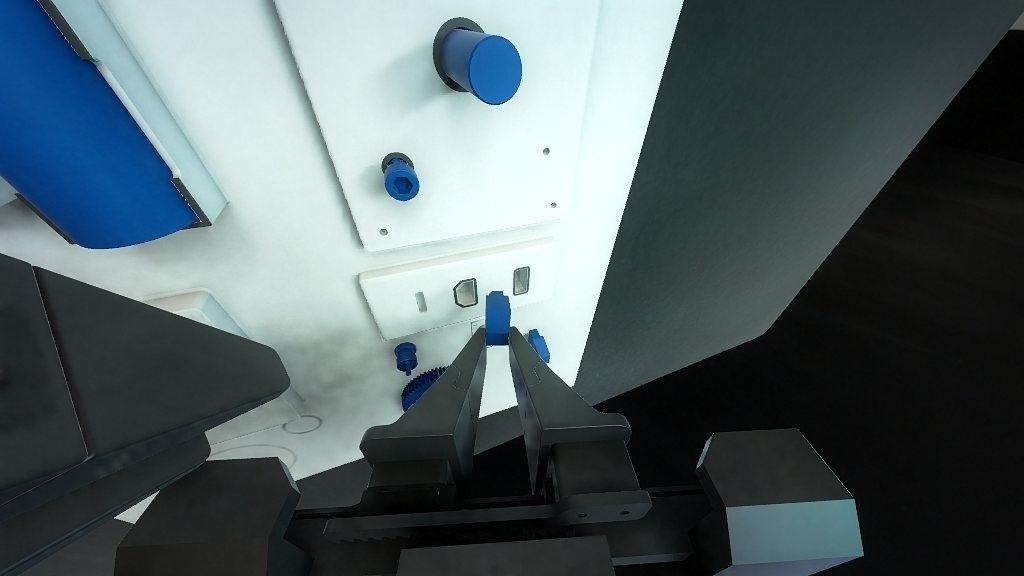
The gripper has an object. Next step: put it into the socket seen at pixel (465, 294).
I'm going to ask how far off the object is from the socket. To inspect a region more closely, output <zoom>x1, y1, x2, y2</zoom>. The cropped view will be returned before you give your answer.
<zoom>400, 220, 540, 360</zoom>
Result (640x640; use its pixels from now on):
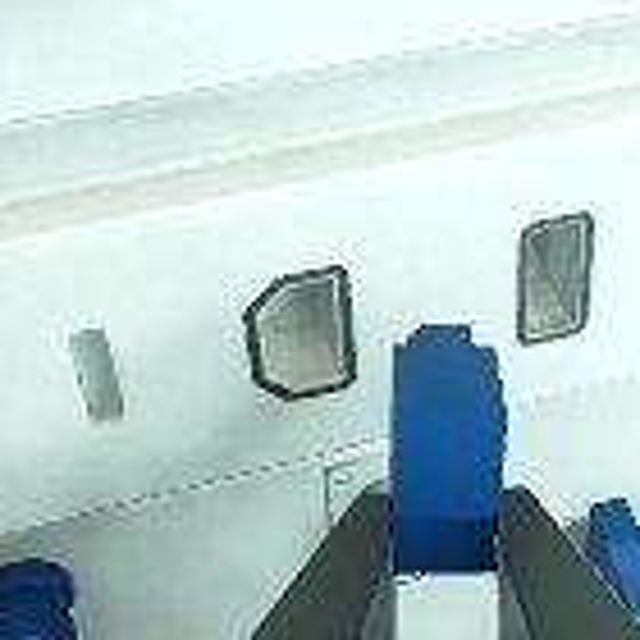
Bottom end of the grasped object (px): (436, 381)
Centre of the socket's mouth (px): (301, 338)
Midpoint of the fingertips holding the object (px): (454, 509)
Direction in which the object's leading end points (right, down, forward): [-0.10, -0.43, 0.90]
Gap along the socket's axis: 19.0 mm
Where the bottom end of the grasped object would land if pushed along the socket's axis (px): (393, 288)
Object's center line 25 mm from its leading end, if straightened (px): (503, 527)

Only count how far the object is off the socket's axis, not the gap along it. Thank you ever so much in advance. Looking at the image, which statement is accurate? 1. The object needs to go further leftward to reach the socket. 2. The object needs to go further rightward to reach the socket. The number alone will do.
1

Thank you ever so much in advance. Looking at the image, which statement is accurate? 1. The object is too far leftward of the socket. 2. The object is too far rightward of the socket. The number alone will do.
2

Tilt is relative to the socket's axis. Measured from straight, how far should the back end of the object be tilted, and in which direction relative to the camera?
19°, away from the camera

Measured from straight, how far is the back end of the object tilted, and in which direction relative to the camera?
19°, toward the camera

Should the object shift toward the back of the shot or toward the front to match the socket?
Toward the back

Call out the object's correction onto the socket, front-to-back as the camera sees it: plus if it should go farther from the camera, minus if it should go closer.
+2.1 mm

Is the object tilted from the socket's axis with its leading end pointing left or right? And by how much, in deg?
Right, 10°

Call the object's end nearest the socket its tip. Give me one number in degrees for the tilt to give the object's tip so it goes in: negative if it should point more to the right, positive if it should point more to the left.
+10°
